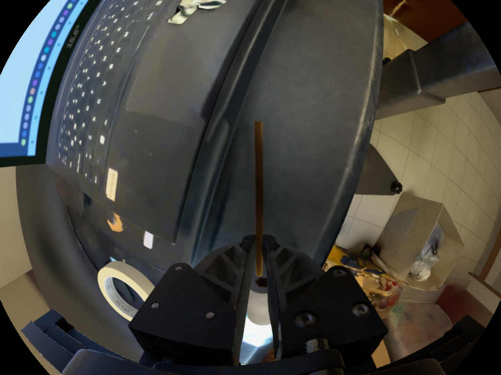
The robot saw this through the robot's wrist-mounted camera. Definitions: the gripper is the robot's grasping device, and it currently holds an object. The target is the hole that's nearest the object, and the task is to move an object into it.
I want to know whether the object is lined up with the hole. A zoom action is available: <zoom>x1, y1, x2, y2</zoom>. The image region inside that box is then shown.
<zoom>210, 210, 310, 310</zoom>
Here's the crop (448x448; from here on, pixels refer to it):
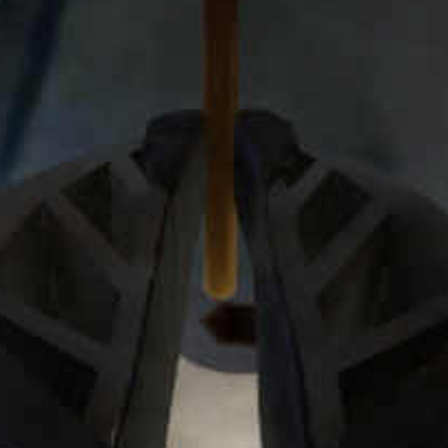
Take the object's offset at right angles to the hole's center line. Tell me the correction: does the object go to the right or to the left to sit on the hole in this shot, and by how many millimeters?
To the right, 3 millimeters
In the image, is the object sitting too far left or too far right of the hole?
Left
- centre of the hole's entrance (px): [241, 324]
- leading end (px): [220, 290]
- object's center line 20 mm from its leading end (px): [220, 179]
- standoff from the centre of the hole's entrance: 8 mm
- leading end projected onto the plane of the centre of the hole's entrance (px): [219, 330]
